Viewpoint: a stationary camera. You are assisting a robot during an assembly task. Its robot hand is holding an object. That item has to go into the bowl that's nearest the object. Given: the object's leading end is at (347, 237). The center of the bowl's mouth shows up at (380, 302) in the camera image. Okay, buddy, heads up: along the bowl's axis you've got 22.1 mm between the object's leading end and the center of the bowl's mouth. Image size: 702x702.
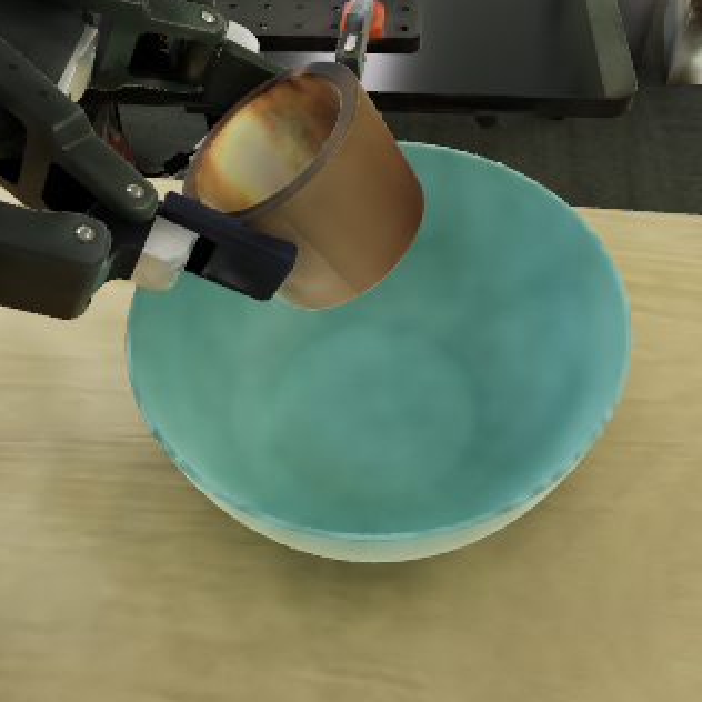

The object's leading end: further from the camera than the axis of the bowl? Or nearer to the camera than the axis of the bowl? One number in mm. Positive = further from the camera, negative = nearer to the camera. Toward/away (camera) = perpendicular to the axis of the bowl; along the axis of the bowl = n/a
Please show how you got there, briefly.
Leading end at (347, 237), bowl at (380, 302)
Gap along the axis ≈ 22.1 mm
Pushed straight in, it lands at (349, 282)
Its miss has a component of 20.4 px further from the camera
Scale that way ≈ 2.21 px/mm
Offset = 20.4 / 2.21 = 9.2 mm
Answer: +9.2
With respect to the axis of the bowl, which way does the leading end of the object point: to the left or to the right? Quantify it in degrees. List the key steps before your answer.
Leading end at (347, 237)
30 mm back along its center line: (293, 175)
If it were straight, that would be at (343, 164)
The difference has a component of 51.4 px to the left
At about 3.4 px/mm, that's 51.4 / 3.4 = 15.1 mm
Its back end leans asin(15.1 / 30) = 30° that way, so its leading end points to the right
Answer: Right, 30°
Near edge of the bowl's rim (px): (389, 535)
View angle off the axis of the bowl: 40°
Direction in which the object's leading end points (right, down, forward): [0.50, 0.51, 0.70]
